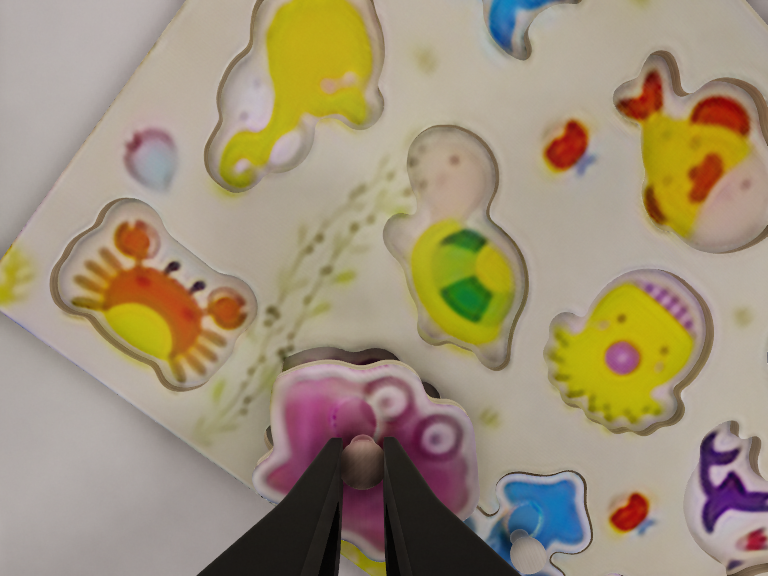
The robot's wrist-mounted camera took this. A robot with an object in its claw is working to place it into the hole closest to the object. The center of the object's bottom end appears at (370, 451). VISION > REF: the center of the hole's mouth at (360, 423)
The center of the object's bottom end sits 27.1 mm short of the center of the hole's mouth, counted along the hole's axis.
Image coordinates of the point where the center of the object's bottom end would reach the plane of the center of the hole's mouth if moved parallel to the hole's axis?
(368, 408)

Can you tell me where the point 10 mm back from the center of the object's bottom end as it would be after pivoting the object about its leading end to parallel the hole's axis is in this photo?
(370, 472)

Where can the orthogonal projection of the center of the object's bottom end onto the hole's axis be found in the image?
(359, 470)

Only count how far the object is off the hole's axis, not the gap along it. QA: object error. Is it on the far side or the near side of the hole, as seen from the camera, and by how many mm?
Near side, 5.5 mm
